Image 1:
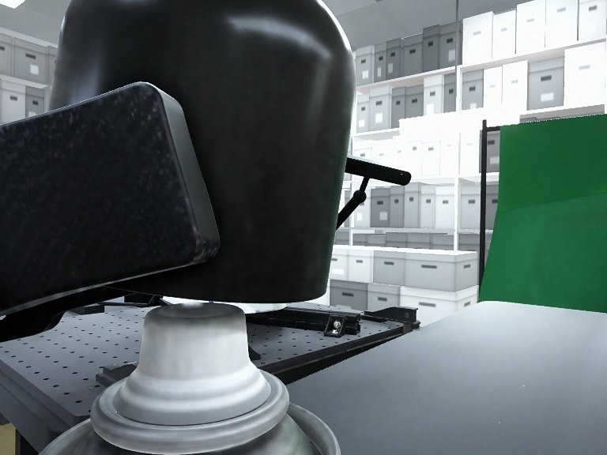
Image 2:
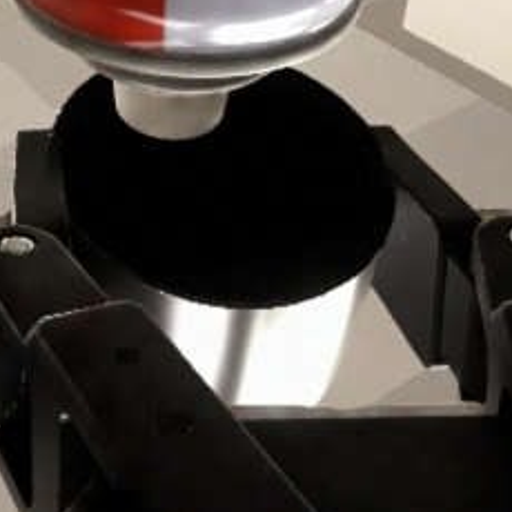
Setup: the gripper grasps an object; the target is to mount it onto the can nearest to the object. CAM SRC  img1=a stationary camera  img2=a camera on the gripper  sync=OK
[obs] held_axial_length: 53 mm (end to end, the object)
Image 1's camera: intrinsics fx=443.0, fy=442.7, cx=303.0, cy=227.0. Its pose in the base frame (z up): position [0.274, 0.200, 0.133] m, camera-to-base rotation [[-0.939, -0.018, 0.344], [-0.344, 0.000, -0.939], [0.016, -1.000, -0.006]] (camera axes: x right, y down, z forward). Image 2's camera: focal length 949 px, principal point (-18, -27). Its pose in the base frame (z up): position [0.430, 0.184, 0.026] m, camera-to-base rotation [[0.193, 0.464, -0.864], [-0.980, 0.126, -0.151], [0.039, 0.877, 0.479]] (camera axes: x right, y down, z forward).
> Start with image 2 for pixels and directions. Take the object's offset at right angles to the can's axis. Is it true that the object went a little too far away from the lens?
No

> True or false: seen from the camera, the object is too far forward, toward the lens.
True

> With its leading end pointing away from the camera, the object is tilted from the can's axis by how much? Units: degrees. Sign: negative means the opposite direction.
-8

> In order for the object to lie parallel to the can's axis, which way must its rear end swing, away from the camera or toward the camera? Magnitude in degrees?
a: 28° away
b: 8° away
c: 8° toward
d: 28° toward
c

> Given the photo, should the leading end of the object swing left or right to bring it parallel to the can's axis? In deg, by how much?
left, 2°

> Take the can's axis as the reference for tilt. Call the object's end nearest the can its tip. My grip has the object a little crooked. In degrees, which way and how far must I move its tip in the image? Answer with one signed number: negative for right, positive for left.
2°
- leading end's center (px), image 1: (188, 268)
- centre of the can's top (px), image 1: (196, 309)
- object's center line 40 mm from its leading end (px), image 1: (221, 57)
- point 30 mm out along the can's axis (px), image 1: (199, 134)
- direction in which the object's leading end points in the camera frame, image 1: [-0.16, 0.99, 0.02]
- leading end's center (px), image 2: (216, 157)
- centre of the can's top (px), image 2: (169, 109)
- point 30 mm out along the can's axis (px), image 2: (159, 249)
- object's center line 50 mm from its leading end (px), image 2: (188, 338)
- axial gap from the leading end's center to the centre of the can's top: 6.2 mm
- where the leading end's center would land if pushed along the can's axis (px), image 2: (219, 126)
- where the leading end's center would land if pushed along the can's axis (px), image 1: (187, 301)

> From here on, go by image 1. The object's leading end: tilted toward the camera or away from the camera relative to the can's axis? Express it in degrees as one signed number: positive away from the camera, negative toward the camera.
3

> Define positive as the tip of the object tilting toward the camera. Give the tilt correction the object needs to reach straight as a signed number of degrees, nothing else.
3

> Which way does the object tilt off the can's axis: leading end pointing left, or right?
left
